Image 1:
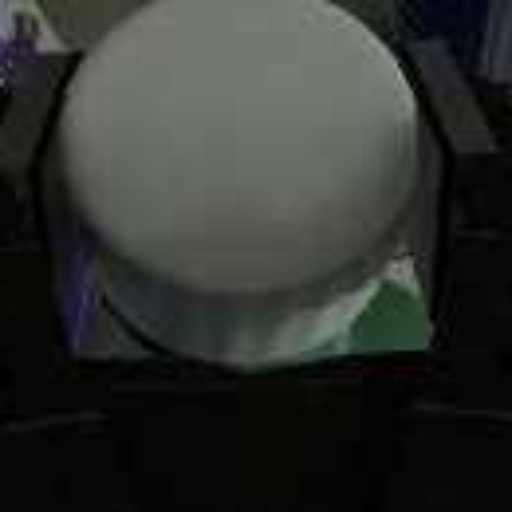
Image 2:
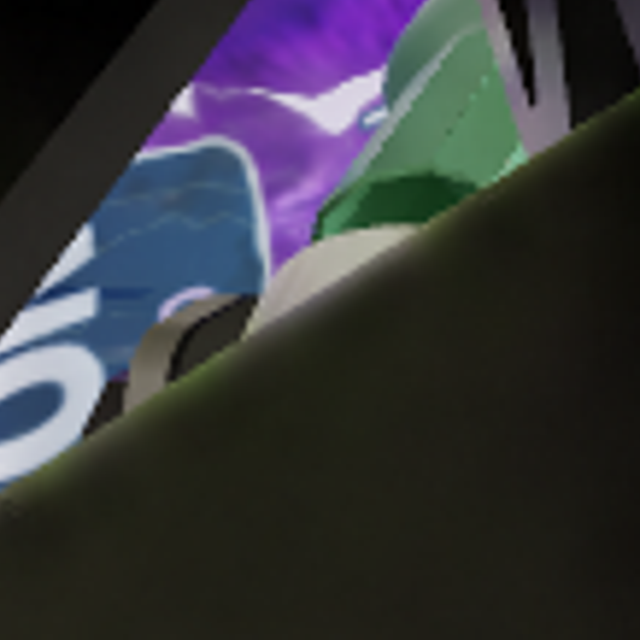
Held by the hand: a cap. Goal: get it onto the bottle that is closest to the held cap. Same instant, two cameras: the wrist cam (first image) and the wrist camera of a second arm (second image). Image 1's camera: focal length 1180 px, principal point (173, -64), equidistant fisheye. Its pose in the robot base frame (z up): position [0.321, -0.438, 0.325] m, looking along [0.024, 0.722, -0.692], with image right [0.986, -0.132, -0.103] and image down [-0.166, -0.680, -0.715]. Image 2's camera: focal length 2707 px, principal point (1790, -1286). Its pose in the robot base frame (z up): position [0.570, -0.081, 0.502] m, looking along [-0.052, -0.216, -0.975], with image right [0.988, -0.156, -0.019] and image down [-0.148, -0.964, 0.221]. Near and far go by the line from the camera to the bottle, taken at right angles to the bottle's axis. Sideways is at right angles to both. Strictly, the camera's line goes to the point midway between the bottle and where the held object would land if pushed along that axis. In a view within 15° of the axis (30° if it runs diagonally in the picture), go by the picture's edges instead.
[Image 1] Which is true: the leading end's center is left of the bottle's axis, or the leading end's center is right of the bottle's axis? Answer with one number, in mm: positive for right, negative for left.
+3.0
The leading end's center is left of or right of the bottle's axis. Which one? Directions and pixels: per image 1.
right
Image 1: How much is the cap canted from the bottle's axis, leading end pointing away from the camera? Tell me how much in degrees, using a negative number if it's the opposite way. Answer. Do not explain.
+13.4
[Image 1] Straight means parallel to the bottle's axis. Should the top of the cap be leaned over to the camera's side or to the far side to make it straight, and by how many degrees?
To the far side, 13.4 degrees.
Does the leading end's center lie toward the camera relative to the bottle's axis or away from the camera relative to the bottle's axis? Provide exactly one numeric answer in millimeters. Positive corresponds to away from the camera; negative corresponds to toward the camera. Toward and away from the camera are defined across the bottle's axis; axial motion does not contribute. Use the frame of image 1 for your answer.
-0.2
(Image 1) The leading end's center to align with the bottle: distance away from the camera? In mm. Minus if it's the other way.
+0.2
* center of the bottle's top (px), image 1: (222, 251)
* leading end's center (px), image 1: (240, 221)
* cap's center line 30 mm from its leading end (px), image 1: (241, 138)
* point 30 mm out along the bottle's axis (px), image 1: (205, 129)
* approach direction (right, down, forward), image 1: [0.10, 0.71, 0.69]
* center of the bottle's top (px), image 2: (433, 275)
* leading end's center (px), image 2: (426, 319)
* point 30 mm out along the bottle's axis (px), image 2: (318, 453)
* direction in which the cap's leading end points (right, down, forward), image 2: [-0.04, -0.44, 0.90]
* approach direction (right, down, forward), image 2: [0.02, -0.22, 0.97]
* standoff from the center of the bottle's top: 7.9 mm
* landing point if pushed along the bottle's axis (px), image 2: (454, 275)
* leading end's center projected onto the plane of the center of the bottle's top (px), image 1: (243, 250)
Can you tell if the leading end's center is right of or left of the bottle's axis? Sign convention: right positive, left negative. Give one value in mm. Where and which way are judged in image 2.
+2.5
